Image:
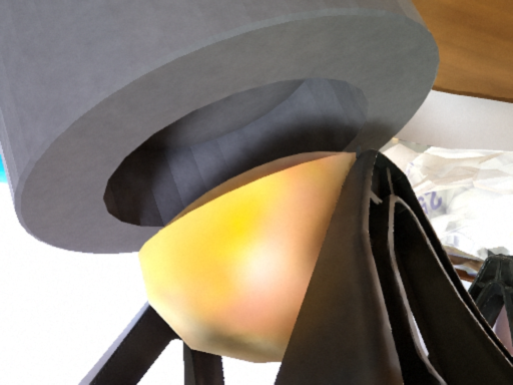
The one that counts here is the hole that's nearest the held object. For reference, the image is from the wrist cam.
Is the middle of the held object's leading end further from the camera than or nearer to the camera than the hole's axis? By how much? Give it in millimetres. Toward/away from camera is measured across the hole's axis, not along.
9.9 mm further
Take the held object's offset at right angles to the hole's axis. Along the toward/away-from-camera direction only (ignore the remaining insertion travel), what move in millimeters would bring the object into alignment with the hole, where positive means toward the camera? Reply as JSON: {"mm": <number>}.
{"mm": 9.9}
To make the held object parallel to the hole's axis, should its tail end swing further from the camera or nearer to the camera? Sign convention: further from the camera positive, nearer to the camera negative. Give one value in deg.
-4
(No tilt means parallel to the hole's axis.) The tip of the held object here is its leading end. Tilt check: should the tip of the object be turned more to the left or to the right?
right
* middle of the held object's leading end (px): (251, 199)
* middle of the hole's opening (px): (241, 164)
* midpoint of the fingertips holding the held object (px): (272, 232)
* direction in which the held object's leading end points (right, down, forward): [-0.41, -0.87, 0.26]
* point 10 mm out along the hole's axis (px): (256, 200)
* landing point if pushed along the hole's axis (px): (242, 179)
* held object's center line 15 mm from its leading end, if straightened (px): (273, 252)
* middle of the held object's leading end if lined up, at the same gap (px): (250, 185)
